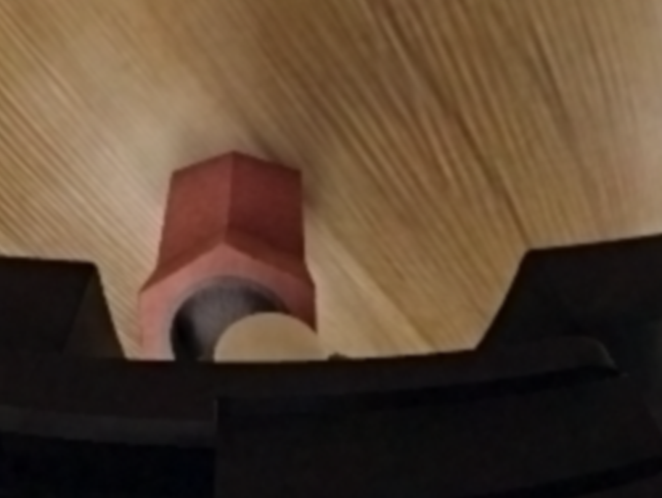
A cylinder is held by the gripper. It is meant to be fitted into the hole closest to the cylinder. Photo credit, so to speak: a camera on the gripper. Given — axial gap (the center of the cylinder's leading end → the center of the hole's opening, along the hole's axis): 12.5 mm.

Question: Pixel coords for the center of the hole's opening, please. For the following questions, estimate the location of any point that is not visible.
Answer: (229, 340)
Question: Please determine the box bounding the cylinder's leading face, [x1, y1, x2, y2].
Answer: [213, 312, 325, 408]
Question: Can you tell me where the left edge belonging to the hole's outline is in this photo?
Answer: (169, 338)
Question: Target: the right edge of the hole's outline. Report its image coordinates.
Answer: (289, 340)
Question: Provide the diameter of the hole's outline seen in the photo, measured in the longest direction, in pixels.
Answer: 119
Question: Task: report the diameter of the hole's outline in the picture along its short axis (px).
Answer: 109
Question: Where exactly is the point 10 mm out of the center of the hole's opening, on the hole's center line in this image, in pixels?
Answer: (227, 351)
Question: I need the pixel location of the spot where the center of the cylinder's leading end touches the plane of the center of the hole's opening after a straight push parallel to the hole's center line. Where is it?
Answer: (268, 347)
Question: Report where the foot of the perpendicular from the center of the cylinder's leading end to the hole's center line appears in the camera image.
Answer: (227, 354)
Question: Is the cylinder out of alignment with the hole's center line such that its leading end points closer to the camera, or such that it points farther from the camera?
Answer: Closer
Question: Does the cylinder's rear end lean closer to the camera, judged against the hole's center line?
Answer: No
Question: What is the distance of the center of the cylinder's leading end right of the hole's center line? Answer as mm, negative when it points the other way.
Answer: 11.0
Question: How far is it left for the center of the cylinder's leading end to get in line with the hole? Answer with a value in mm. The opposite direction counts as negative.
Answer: 11.0
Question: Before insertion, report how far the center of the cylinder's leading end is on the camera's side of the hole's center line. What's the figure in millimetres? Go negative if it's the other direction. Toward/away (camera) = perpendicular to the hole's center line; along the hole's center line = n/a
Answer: -2.0
